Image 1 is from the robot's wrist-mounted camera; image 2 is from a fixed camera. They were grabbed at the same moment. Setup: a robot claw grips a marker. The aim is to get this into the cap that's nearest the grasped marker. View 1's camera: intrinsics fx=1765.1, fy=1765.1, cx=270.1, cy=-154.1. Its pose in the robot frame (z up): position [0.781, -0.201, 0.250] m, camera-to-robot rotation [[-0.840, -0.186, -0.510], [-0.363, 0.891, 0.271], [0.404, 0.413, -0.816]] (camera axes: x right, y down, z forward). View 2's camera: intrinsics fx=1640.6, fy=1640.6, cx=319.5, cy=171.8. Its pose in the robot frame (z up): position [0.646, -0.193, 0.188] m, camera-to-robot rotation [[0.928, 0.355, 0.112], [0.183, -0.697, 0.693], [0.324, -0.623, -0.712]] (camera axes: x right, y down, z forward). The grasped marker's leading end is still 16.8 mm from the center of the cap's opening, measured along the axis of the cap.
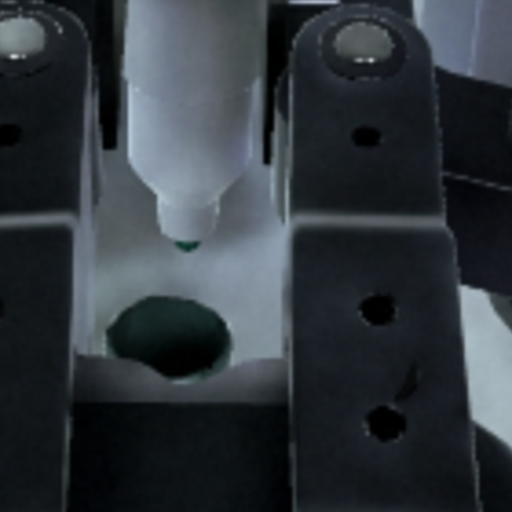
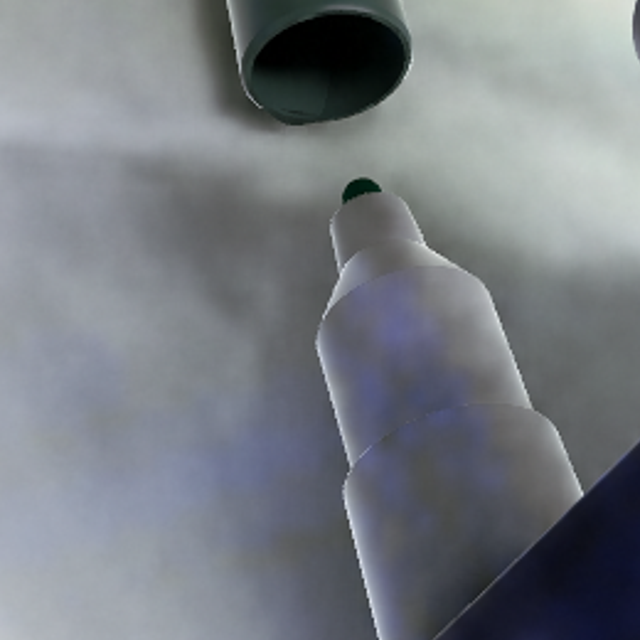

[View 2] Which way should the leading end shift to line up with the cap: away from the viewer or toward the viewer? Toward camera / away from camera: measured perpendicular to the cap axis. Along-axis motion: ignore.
Away
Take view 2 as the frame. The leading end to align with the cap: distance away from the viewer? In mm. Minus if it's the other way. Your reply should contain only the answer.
3.2
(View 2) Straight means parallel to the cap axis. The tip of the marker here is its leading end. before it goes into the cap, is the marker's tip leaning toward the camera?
no
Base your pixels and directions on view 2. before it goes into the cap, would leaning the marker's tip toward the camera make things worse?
no
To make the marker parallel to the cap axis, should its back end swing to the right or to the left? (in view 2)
Left
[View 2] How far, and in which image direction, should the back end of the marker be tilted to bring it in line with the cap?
4.2° to the left
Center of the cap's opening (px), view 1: (168, 337)
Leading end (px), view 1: (187, 247)
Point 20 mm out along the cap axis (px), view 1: (170, 214)
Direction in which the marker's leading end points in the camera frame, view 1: [-0.04, 0.85, 0.52]
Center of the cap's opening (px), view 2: (328, 68)
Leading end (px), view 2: (358, 184)
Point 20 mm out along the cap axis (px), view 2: (365, 234)
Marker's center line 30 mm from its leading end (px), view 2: (450, 466)
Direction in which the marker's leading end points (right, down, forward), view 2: [-0.22, -0.72, 0.66]
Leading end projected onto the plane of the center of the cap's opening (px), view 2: (327, 46)
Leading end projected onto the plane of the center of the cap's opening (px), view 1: (185, 350)
